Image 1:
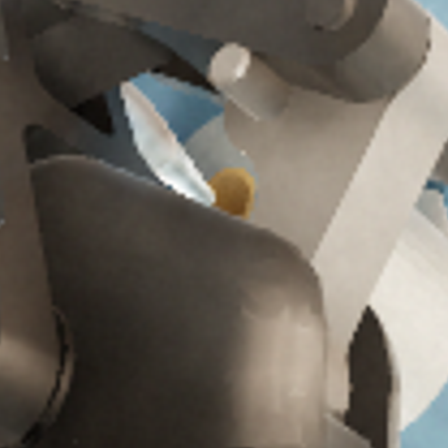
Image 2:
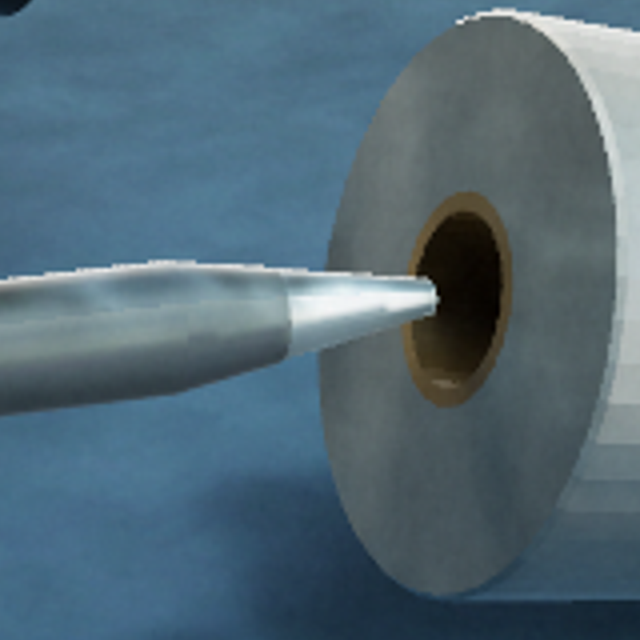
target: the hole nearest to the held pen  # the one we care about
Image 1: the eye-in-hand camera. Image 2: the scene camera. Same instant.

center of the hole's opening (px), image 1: x=219, y=208
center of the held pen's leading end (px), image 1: x=209, y=202
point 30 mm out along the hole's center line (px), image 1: x=105, y=117
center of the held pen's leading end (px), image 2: x=429, y=296
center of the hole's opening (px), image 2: x=455, y=298
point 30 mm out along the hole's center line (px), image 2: x=83, y=266
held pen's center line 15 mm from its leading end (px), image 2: x=240, y=319
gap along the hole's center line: 2.4 mm
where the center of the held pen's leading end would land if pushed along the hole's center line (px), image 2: x=456, y=299
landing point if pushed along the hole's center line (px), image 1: x=218, y=209
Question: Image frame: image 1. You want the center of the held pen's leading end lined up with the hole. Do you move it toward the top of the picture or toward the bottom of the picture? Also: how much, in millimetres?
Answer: up, 0.2 mm
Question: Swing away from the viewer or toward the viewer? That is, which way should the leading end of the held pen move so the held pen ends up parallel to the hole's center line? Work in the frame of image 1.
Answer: away
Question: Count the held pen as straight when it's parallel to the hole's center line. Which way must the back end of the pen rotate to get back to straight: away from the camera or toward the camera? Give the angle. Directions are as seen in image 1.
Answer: Toward the camera, 11°
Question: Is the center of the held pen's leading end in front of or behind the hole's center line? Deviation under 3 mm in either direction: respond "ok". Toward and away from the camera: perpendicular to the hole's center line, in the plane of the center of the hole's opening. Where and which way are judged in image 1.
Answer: ok
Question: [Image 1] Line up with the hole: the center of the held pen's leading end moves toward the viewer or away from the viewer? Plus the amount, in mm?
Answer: toward, 0.1 mm
